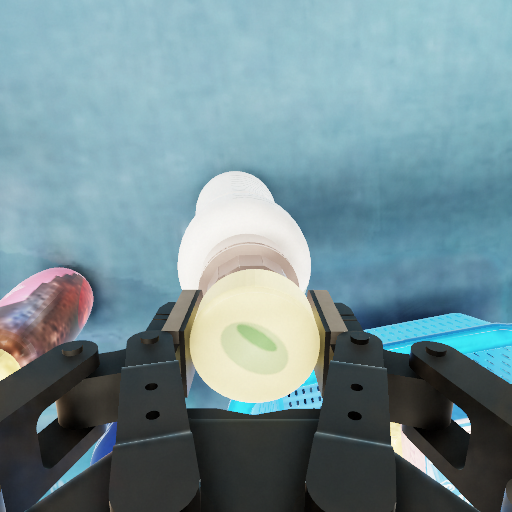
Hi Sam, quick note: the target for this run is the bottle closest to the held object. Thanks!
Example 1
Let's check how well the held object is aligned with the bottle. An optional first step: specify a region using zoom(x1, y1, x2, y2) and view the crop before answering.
zoom(180, 230, 340, 390)
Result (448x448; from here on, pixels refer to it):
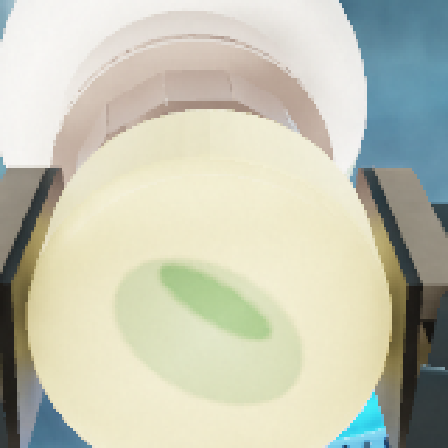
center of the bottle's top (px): (201, 219)
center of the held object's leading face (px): (209, 259)
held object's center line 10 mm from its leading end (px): (209, 298)
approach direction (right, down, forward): [-0.08, -0.28, 0.96]
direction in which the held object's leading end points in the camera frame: [0.00, -0.29, 0.96]
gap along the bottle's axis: 12.6 mm
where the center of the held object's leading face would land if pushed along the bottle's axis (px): (202, 219)
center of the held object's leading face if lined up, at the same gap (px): (207, 260)
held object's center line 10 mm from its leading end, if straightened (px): (215, 297)
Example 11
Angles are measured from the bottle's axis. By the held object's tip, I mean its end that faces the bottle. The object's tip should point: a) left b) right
a
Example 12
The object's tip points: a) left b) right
b
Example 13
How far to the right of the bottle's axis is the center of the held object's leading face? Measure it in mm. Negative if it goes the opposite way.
0.2
